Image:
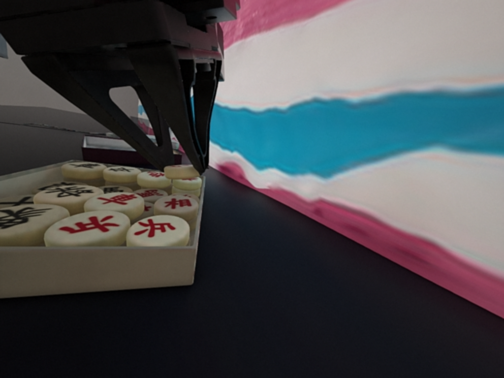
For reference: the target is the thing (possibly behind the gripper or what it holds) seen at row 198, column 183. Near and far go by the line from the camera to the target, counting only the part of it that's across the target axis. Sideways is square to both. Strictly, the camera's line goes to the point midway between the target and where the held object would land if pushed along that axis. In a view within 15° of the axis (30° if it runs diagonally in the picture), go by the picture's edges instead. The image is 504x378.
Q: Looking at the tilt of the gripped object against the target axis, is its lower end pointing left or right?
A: right

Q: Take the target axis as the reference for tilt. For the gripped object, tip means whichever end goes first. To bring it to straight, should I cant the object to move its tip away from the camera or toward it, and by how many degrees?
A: Tip away from the camera, 9°

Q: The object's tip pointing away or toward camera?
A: toward

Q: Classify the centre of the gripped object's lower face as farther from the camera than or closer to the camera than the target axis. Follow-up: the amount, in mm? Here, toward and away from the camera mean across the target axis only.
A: closer, 0.4 mm

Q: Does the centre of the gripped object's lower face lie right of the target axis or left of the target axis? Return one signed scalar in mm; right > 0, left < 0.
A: -0.6

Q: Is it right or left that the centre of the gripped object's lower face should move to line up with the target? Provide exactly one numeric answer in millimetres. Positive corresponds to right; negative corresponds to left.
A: 0.6
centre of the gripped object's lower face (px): (184, 177)
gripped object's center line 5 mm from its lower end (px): (183, 171)
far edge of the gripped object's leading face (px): (184, 175)
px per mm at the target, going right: 1.3
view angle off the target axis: 66 degrees
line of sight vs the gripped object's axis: 82 degrees
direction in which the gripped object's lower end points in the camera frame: [0.01, 0.97, 0.22]
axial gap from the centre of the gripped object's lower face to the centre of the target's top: 18.6 mm
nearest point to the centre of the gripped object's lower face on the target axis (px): (184, 177)
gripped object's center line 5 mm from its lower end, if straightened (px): (184, 171)
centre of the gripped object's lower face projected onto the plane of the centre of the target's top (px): (182, 198)
